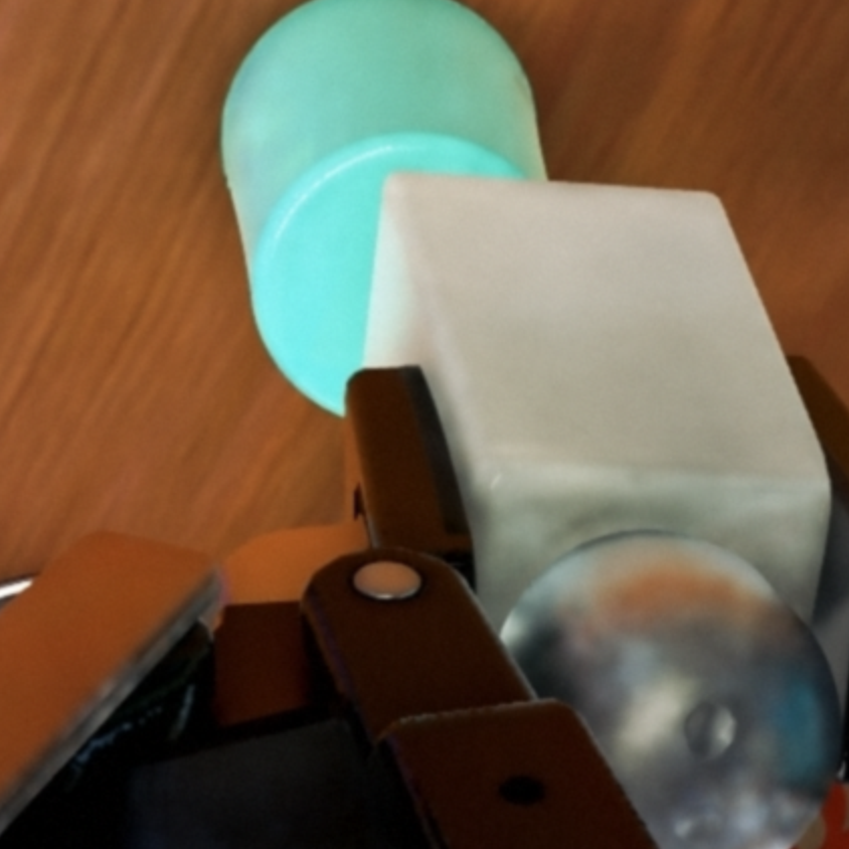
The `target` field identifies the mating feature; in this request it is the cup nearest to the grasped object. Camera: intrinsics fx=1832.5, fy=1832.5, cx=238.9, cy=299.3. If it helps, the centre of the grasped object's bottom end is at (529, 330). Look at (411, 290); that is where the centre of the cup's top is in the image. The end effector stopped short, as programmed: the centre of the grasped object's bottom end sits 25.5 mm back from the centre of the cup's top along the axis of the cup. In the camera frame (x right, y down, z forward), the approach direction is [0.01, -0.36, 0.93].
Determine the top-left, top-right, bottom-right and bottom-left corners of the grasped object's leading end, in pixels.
(384, 165), (721, 189), (663, 482), (349, 462)

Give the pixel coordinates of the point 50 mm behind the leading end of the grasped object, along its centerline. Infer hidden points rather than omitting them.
(618, 589)

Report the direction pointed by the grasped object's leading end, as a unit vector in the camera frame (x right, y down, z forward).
[0.00, -0.41, 0.91]

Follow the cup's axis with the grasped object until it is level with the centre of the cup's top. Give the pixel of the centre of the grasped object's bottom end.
(499, 252)

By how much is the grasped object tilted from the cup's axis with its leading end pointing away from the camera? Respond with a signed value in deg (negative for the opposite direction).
-4

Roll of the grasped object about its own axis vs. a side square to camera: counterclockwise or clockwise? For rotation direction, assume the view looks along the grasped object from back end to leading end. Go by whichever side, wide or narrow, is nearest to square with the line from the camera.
clockwise

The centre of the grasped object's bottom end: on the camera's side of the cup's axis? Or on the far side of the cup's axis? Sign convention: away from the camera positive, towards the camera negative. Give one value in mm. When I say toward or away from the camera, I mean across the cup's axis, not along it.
-1

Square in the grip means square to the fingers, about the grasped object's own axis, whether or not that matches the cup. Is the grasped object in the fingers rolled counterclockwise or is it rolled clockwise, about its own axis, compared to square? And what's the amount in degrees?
clockwise, 6°

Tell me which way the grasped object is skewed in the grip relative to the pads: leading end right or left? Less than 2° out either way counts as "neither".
neither

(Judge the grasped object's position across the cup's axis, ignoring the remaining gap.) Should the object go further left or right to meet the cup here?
left

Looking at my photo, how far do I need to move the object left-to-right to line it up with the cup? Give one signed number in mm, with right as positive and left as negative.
-11 mm
